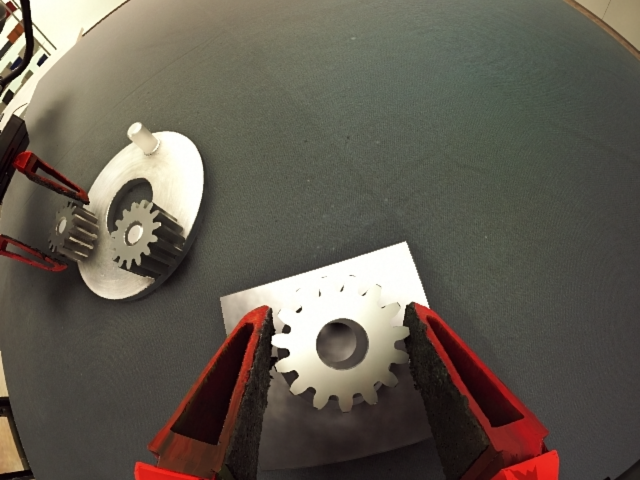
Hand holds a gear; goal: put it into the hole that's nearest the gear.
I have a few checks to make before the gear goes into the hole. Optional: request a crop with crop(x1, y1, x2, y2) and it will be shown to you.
crop(200, 190, 470, 460)
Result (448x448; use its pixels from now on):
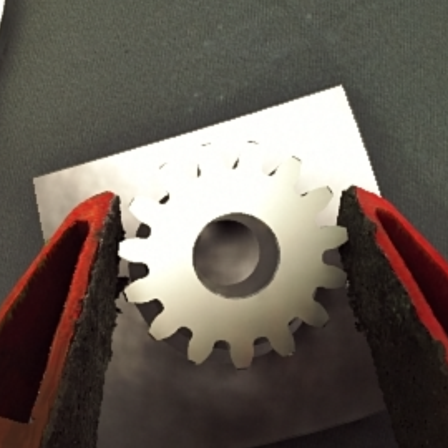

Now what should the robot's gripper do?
Tilt the gear's tail end 11 degrees left, pivoting on its leading end. Move the gear 0.0020 m left and 0.0045 m down in the image. Then guide it straight in.

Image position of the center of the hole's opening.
(221, 270)

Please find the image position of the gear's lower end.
(226, 252)

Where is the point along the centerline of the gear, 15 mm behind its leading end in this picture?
(231, 254)

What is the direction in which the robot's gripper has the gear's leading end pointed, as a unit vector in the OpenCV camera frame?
[-0.02, 0.31, 0.95]

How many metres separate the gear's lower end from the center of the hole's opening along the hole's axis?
Can't tell exactly from nearly end-on: roughly 0.0000 to 0.0100 m. A look from the side would settle it.

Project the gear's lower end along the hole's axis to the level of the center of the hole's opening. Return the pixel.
(229, 251)

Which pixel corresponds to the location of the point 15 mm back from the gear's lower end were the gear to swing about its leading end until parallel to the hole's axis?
(217, 253)

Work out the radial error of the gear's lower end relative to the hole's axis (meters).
0.0049
